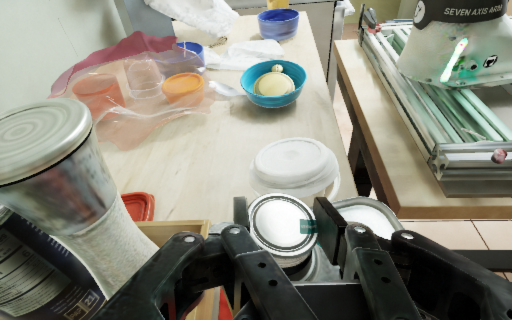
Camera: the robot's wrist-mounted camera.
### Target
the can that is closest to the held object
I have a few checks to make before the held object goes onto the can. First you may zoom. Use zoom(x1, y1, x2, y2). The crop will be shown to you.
zoom(210, 180, 320, 290)
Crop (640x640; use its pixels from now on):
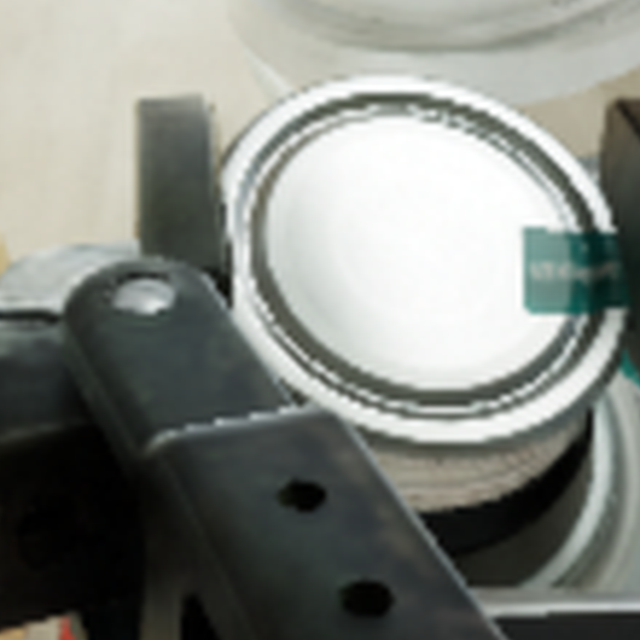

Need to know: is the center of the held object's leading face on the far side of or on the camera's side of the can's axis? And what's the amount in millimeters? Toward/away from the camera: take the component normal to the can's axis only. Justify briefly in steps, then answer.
Bottom at [394, 313], can at [413, 383]
Gap along the axis ≈ 9.5 mm
Pushed straight on, it lands at [396, 362]
Its miss has a component of 20.8 px away from the camera
Scale that way ≈ 8.5 px/mm
Offset = 20.8 / 8.5 = 2.4 mm
Final answer: Far side, 2.4 mm

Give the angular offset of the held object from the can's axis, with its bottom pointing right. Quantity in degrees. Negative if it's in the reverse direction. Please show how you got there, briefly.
Bottom at [394, 313]
10 mm back along its center line: [413, 260]
If it were straight, that would be at [391, 258]
The difference has a component of 21.9 px right
At about 10.17 px/mm, that's 21.9 / 10.17 = 2.2 mm
Its tail end leans asin(2.2 / 10) = 13° that way, so its bottom points left
Final answer: -13

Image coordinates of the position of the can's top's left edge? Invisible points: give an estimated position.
[231, 386]

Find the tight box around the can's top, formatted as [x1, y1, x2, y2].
[231, 230, 597, 562]

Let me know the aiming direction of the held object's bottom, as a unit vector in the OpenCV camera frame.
[-0.14, 0.71, 0.69]

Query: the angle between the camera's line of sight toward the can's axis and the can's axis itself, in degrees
30 degrees
